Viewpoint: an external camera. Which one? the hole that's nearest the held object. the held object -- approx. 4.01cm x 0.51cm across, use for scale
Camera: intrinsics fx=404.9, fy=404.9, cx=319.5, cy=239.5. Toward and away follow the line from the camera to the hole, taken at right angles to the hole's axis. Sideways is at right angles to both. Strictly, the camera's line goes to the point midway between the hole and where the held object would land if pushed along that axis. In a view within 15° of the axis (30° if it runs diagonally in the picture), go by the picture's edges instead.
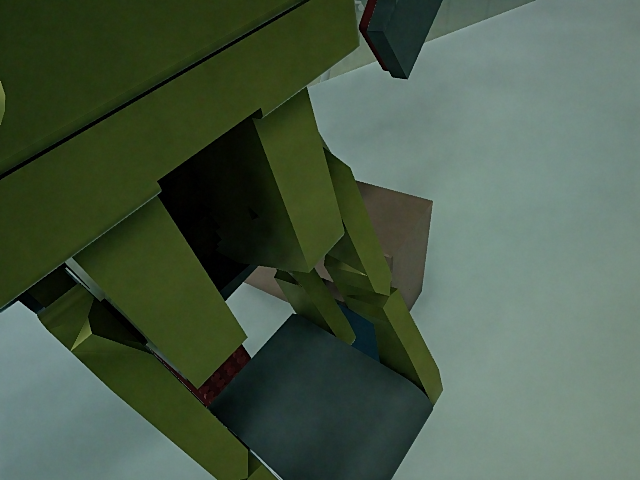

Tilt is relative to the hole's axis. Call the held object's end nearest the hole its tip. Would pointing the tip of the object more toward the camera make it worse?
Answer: Yes
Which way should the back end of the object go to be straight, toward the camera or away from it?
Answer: Toward the camera, by 10°.
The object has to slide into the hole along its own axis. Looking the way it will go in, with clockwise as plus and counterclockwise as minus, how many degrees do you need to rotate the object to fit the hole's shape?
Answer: +7°
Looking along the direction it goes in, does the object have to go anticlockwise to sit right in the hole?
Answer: No
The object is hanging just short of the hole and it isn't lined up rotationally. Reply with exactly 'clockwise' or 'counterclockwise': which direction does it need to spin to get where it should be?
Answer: clockwise
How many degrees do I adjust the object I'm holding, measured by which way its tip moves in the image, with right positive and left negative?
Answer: -3°
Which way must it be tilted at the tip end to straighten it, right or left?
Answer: left
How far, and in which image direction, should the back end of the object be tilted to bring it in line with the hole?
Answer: 3° to the right
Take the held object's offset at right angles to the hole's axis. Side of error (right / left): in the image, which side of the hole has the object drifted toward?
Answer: Right
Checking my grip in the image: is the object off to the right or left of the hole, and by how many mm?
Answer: Right, 22.6 mm
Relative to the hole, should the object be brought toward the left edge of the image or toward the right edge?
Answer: It should be brought toward the left edge.
